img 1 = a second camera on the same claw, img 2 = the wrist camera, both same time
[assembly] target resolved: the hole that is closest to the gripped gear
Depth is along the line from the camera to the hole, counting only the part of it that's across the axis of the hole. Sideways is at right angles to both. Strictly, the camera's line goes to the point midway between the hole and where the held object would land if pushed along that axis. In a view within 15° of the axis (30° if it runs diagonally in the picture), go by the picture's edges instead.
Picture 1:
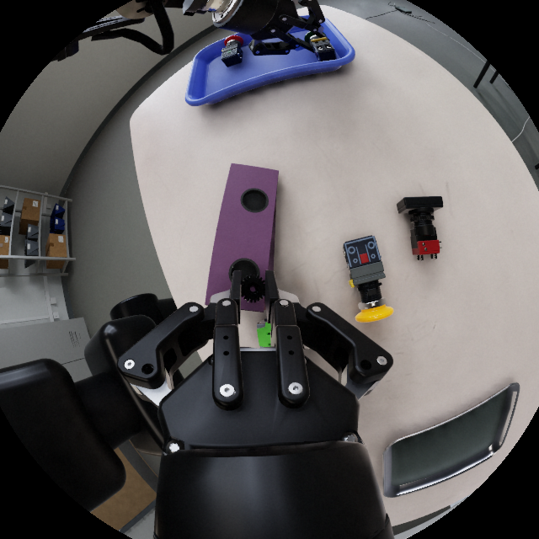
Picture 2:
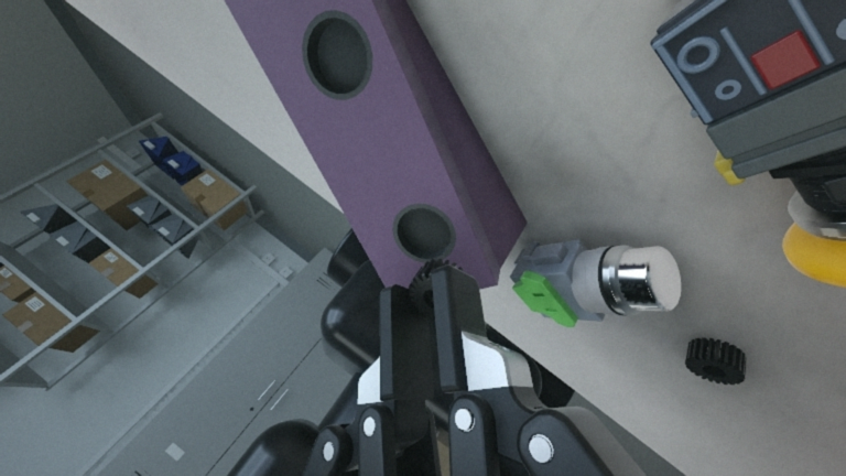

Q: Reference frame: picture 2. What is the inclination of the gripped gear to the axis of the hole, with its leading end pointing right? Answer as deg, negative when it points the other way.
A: +3

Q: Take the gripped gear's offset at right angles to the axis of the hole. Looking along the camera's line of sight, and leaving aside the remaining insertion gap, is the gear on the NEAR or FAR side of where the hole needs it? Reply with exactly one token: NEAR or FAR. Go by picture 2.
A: FAR

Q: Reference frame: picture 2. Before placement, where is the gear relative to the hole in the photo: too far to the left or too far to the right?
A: It's too far to the right.

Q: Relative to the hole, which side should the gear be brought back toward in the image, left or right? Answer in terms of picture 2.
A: Left

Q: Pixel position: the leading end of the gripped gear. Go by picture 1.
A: (252, 289)

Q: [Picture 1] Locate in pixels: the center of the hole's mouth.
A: (244, 273)

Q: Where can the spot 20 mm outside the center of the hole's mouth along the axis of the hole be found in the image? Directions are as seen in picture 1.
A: (245, 269)

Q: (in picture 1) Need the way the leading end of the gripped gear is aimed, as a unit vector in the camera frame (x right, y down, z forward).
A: [-0.12, 0.20, 0.97]

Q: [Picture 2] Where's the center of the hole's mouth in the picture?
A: (423, 234)

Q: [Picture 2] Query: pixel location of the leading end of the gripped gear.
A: (444, 282)

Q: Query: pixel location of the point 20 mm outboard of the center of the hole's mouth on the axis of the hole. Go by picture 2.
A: (408, 257)

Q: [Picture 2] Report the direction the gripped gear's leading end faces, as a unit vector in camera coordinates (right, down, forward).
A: [0.34, -0.43, 0.84]

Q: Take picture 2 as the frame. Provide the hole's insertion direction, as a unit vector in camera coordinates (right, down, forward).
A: [0.29, -0.44, 0.85]

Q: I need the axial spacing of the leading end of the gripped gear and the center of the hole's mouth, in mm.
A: 18.0

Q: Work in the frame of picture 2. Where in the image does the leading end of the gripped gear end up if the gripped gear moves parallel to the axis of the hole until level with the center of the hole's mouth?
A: (453, 259)

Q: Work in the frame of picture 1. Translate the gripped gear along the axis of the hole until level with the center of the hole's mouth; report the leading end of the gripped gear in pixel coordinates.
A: (250, 291)

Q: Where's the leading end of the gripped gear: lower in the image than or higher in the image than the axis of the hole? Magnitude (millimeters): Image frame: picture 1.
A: 16.1 mm lower

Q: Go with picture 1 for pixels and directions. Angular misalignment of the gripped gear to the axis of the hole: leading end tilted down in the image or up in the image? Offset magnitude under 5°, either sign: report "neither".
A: neither
